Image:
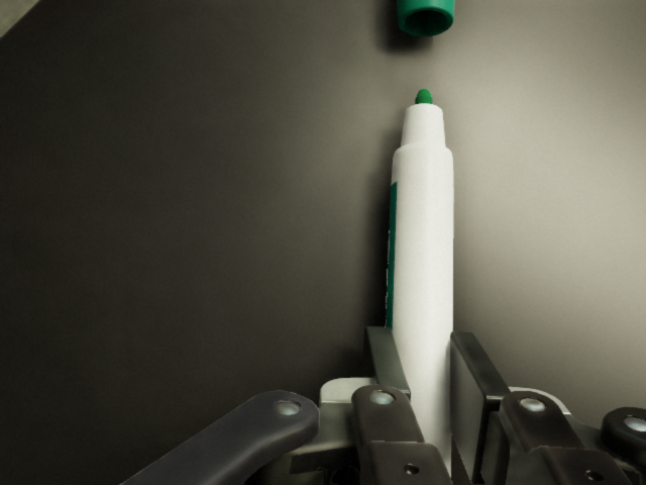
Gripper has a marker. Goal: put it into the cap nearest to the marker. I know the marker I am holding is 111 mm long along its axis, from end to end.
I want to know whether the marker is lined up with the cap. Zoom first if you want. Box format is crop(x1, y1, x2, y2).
crop(280, 0, 550, 270)
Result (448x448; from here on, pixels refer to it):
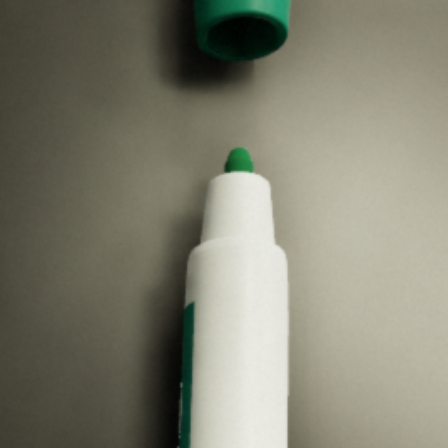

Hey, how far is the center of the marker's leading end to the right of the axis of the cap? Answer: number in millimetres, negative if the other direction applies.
0.1

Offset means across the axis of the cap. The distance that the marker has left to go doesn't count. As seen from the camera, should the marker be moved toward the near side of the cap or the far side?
near

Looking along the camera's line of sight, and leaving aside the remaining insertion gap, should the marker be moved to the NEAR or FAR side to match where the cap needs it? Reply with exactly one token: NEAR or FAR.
NEAR

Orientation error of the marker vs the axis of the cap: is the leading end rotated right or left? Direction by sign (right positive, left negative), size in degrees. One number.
0

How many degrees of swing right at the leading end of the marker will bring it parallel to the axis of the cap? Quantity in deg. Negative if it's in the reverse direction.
0

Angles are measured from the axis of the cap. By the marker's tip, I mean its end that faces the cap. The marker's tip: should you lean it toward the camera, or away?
toward

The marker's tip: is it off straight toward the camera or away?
Away, by 2°.
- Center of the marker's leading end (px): [239, 150]
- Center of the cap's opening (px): [242, 38]
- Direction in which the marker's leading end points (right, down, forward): [0.06, -0.96, 0.27]
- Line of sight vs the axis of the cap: 57°
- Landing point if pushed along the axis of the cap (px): [242, 43]
